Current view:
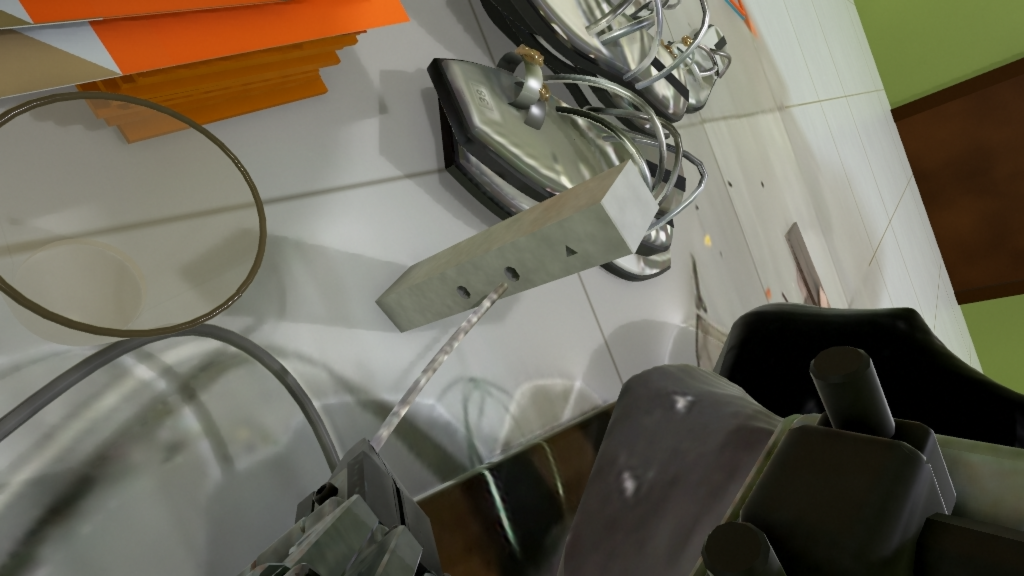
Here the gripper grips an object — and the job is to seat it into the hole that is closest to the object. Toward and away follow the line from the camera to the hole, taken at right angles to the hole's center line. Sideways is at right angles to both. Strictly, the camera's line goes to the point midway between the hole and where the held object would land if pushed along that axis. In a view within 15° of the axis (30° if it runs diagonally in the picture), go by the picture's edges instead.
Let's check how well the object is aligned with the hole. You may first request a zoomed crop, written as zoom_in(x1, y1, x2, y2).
zoom_in(460, 230, 560, 330)
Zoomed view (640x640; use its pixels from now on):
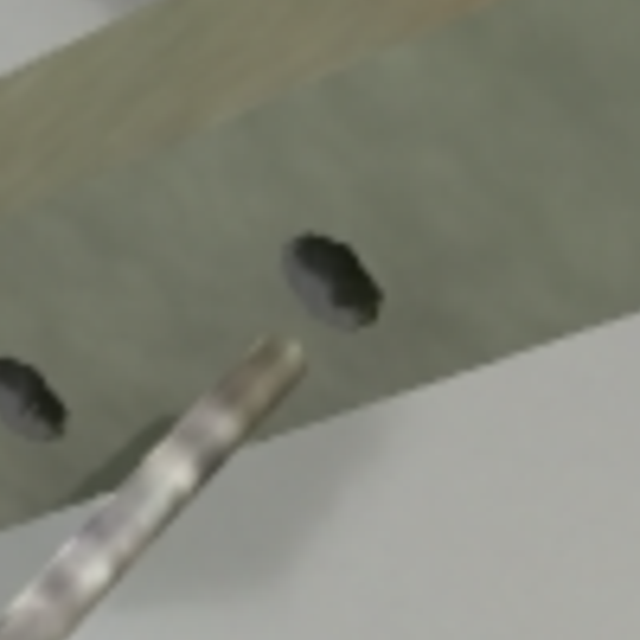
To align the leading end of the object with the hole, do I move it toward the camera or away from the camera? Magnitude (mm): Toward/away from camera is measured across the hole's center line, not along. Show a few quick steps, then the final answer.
Leading end at (284, 354), hole at (330, 282)
Gap along the axis ≈ 10.0 mm
Pushed straight in, it lands at (353, 265)
Its miss has a component of 27.5 px toward the camera
Scale that way ≈ 10.31 px/mm
Offset = 27.5 / 10.31 = 2.7 mm
=> away, 2.7 mm
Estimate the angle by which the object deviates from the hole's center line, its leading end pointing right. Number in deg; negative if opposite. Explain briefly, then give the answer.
Leading end at (284, 354)
20 mm back along its center line: (131, 551)
If it were straight, that would be at (132, 549)
The difference has a component of 0.0 px right
At about 16.55 px/mm, that's 0.0 / 16.55 = 0.0 mm
Its back end leans asin(0.0 / 20) = 0° that way
=> 0
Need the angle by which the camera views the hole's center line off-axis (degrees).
47 degrees
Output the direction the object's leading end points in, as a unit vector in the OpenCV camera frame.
[0.45, -0.60, 0.66]
